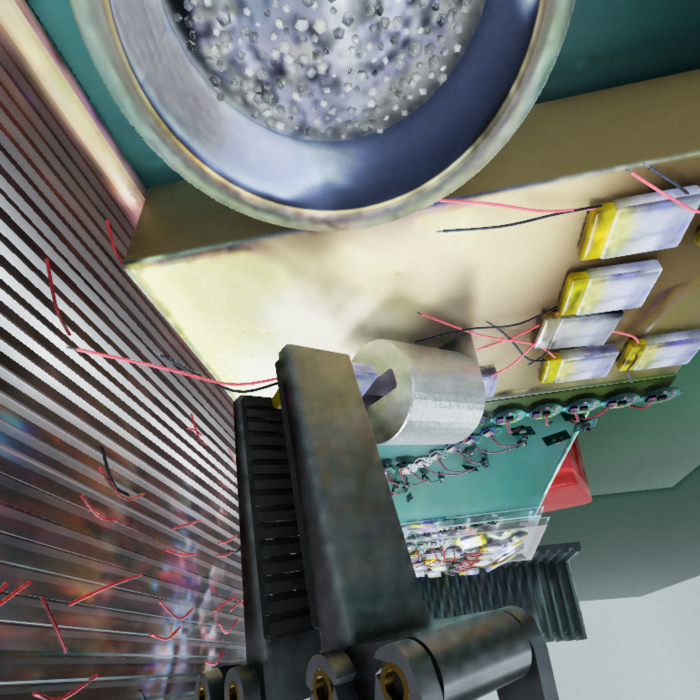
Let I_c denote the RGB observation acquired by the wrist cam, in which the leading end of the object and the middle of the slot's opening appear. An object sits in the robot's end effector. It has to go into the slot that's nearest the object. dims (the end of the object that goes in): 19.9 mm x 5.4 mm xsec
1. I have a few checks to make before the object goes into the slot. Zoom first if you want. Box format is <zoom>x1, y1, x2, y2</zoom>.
<zoom>80, 190, 440, 550</zoom>
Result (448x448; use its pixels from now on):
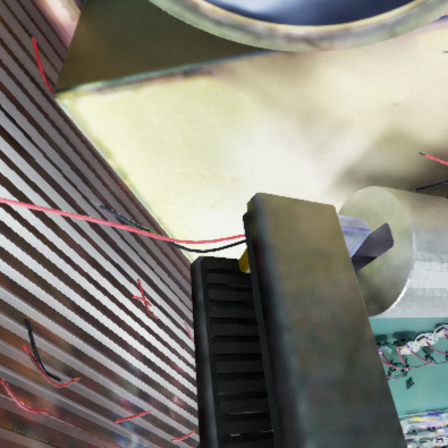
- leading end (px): [349, 249]
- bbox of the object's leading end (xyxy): [327, 216, 373, 281]
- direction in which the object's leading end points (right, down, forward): [0.79, 0.12, 0.61]
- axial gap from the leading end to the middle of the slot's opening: 0.82 cm
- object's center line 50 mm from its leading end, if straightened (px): [168, 235]
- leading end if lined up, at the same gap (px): [343, 248]
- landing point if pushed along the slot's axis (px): [372, 251]
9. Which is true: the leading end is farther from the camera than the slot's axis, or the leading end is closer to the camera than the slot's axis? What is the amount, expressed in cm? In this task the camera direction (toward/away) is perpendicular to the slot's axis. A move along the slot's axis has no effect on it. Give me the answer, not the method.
closer, 0.27 cm
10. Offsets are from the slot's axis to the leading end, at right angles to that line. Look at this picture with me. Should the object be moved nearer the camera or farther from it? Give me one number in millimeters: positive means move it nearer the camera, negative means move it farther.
-2.7 mm
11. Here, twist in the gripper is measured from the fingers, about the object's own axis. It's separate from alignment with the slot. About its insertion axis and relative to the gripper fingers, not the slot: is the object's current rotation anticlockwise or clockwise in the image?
anticlockwise
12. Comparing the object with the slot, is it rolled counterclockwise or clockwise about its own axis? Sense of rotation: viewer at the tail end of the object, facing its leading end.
counterclockwise
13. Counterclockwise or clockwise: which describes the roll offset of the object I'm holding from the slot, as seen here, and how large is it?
Counterclockwise, 16°.
